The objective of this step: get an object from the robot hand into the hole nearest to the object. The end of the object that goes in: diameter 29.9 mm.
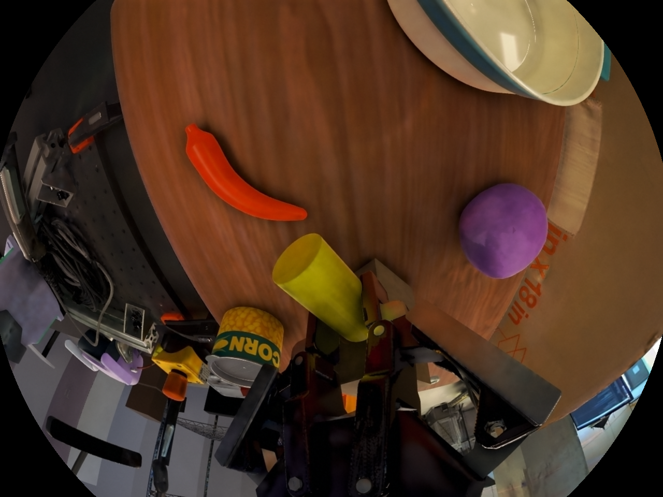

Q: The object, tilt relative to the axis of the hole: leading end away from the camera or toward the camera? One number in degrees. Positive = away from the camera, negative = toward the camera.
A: 9
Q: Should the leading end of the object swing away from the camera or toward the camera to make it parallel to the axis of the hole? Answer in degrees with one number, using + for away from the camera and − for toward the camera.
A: -9
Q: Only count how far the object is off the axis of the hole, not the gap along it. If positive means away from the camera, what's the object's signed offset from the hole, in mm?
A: -12 mm
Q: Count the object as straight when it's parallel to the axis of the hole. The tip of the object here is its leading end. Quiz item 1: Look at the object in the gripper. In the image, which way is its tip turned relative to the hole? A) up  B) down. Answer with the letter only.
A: B
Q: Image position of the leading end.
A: (361, 319)
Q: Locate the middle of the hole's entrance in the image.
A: (354, 321)
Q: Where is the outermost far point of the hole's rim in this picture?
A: (342, 314)
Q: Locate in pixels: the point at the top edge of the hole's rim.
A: (365, 301)
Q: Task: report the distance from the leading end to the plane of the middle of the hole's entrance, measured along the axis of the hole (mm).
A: 5 mm
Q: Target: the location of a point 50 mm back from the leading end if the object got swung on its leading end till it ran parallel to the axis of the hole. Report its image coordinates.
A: (293, 279)
